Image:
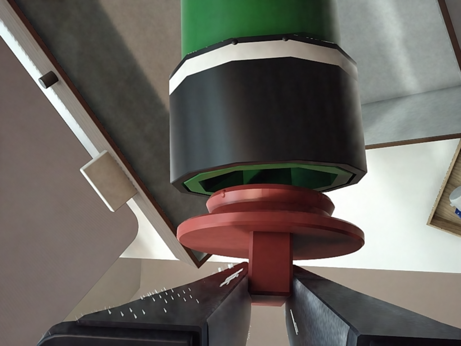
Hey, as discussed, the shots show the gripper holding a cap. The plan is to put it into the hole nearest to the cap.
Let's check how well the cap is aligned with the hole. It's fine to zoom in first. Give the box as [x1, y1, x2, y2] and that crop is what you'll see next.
[180, 106, 420, 346]
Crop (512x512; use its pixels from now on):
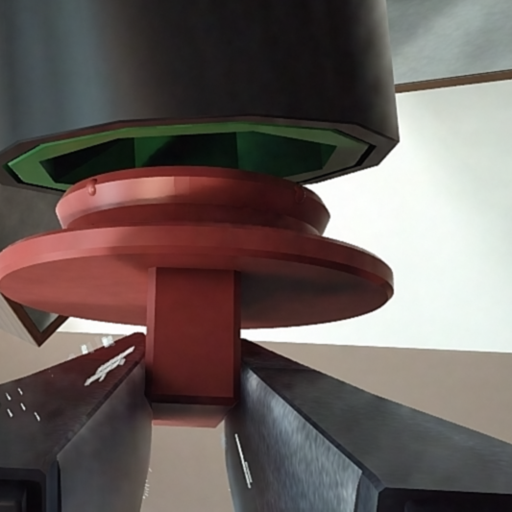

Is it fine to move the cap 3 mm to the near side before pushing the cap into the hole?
No. Tilt the cap's rear end 4° right and 7° to the far side, pivoting on its leading end. Then make that move, and slide it straight in.
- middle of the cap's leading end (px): [191, 206]
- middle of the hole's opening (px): [186, 165]
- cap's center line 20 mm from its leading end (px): [189, 338]
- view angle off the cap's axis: 74°
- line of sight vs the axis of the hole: 79°
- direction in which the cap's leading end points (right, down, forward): [0.05, -0.94, 0.33]
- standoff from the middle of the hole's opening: 6 mm
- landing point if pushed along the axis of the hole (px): [189, 168]
